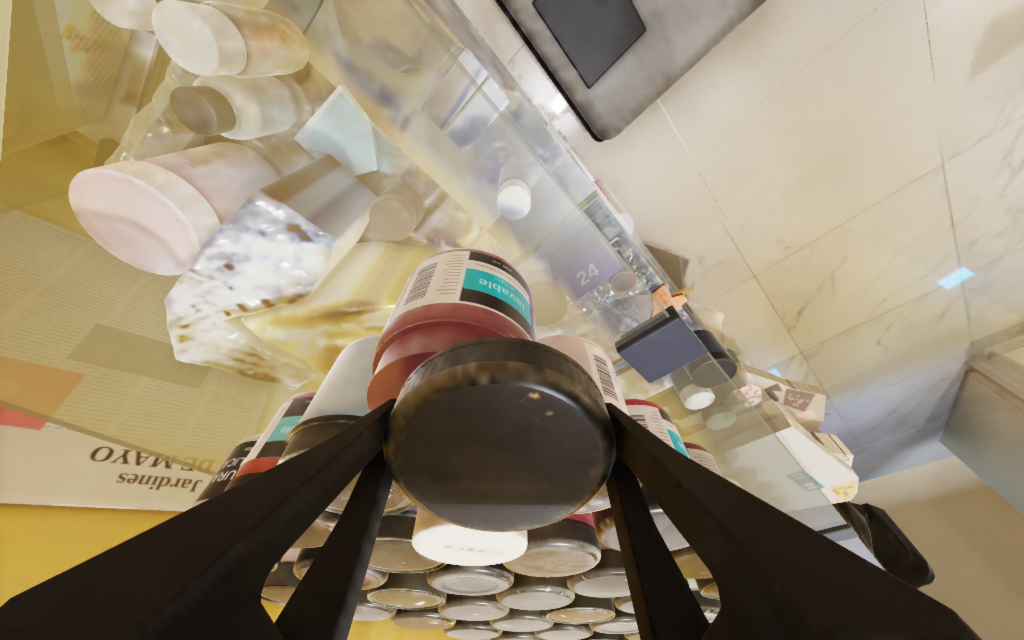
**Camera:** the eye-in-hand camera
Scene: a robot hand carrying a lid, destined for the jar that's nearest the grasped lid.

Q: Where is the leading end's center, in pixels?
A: [501, 427]
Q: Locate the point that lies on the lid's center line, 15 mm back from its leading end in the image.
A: [499, 466]
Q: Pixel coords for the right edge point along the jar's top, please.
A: [531, 417]
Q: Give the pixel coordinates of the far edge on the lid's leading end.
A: [489, 495]
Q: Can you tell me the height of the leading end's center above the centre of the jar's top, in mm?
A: 12.6 mm
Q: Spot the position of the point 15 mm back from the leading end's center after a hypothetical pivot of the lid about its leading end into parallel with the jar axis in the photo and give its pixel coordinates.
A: [499, 472]
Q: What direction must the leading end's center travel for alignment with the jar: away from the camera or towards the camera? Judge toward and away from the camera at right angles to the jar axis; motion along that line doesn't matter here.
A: Away
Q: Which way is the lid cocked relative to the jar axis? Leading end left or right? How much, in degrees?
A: Right, 1 deg
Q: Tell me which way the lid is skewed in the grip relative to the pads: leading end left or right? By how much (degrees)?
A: 0 deg
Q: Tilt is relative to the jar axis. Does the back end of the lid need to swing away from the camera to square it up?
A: Yes
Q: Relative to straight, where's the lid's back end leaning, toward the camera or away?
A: It's leaning toward the camera.
